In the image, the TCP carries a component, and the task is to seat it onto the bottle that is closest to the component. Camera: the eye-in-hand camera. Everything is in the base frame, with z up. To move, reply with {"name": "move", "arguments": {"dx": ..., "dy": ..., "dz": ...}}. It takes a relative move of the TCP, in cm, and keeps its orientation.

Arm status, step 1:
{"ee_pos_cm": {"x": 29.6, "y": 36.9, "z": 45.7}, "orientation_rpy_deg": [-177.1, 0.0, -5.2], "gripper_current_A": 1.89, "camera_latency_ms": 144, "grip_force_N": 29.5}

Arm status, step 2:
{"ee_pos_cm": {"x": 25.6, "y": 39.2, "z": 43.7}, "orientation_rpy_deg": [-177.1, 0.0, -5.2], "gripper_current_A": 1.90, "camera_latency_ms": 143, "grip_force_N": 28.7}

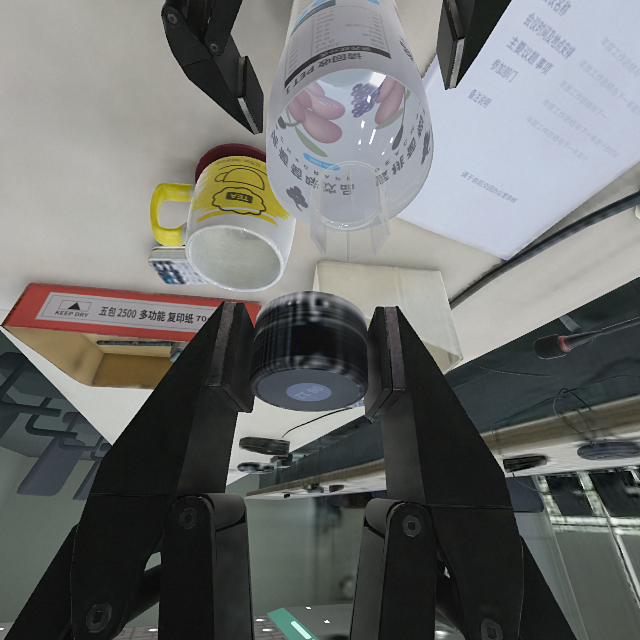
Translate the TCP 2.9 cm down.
{"name": "move", "arguments": {"dx": 0.0, "dy": 0.0, "dz": -2.9}}
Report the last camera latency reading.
143 ms
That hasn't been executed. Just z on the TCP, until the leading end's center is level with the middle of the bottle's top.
{"name": "move", "arguments": {"dx": 0.0, "dy": 0.0, "dz": -3.2}}
